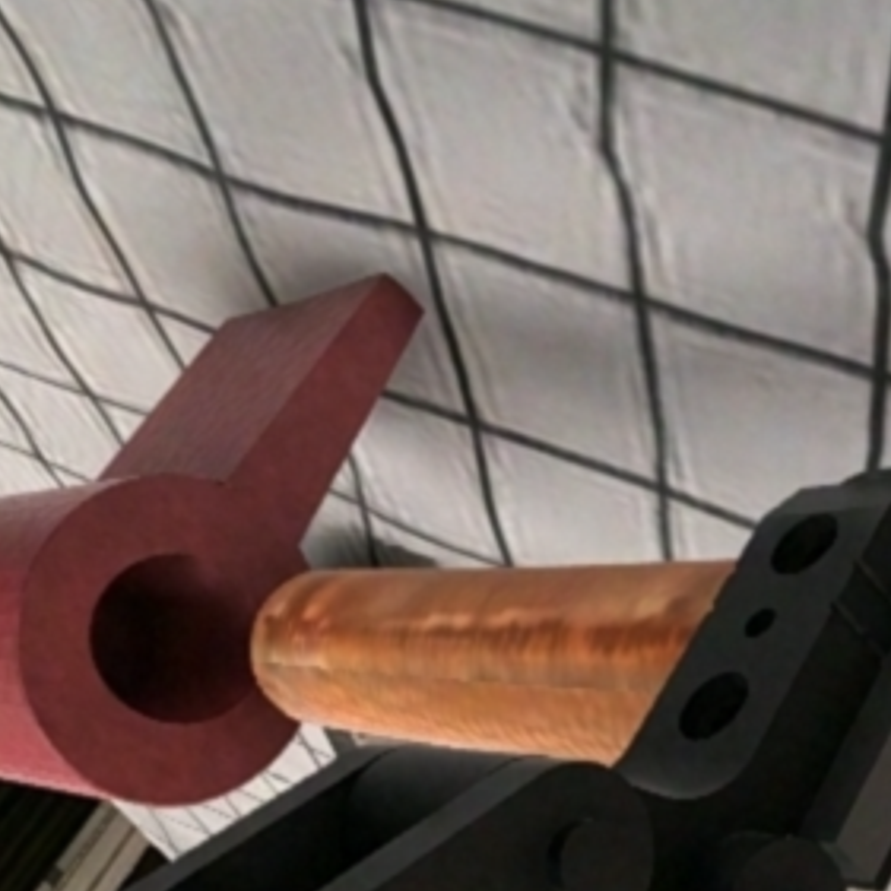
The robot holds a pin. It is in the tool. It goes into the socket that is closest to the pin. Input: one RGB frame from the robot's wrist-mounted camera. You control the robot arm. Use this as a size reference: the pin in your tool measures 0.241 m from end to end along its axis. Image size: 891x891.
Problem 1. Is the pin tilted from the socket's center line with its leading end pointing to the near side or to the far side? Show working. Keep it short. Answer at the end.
If it were straight, the pin would be seen about 31° from end-on
It's seen about 27° from end-on
Its rear end leans 31 - 27 = 4° to the near side, so its leading end points to the far side
Final answer: far side

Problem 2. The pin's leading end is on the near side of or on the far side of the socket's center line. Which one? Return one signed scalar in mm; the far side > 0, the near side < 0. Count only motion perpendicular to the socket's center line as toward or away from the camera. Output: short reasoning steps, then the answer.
Leading end at [324, 647], socket at [181, 639]
Gap along the axis ≈ 8.3 mm
Pushed straight in, it lands at [296, 646]
Its miss has a component of 114.7 px to the far side
Scale that way ≈ 5.96 px/mm
Offset = 114.7 / 5.96 = 19.2 mm
Final answer: 19.2

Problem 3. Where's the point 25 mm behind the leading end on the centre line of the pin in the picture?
[408, 651]

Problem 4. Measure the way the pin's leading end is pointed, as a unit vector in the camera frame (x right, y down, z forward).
[-0.62, 0.00, 0.79]

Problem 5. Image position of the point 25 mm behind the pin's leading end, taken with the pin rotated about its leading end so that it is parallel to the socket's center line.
[419, 650]
